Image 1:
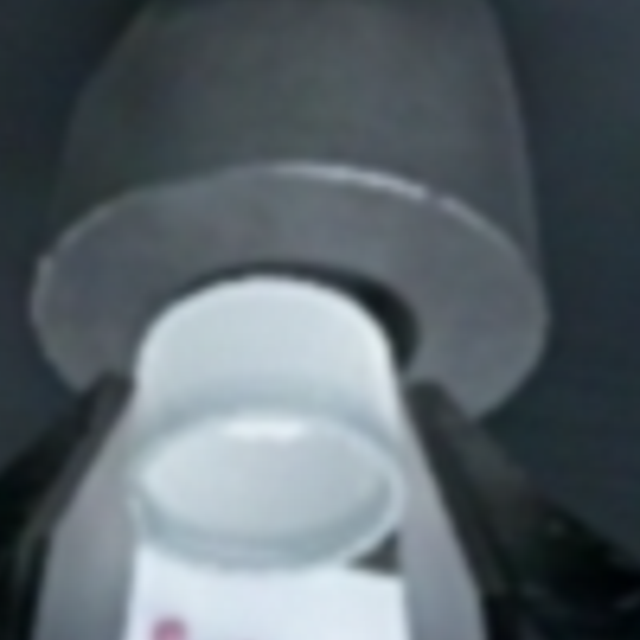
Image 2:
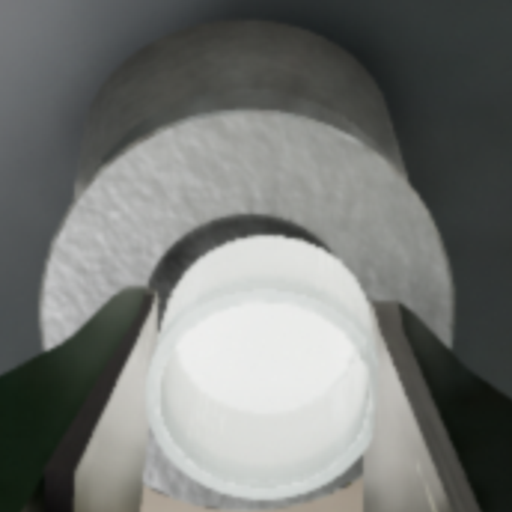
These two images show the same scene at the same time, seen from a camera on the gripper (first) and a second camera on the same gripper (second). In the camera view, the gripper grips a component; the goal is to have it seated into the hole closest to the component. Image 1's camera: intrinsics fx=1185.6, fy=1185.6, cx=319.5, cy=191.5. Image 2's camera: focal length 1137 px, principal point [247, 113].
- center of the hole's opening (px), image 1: [290, 339]
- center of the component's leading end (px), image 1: [265, 360]
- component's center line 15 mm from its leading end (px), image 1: [263, 459]
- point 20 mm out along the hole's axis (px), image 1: [284, 483]
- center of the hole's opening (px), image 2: [247, 316]
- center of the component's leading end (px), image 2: [267, 326]
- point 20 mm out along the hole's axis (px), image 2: [248, 360]
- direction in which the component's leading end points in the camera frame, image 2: [0.03, -0.27, 0.96]
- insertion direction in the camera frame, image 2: [-0.01, -0.13, 0.99]
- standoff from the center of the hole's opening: 3 mm
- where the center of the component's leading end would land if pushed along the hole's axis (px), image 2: [266, 319]
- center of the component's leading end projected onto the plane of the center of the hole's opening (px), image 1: [266, 337]
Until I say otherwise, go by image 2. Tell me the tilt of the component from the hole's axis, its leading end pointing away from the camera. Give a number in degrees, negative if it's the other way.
-8
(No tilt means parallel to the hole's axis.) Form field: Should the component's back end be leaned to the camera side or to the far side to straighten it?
The back end should be leaned 8° to the camera side.
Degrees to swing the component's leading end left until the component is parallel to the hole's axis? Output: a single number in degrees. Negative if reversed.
+3
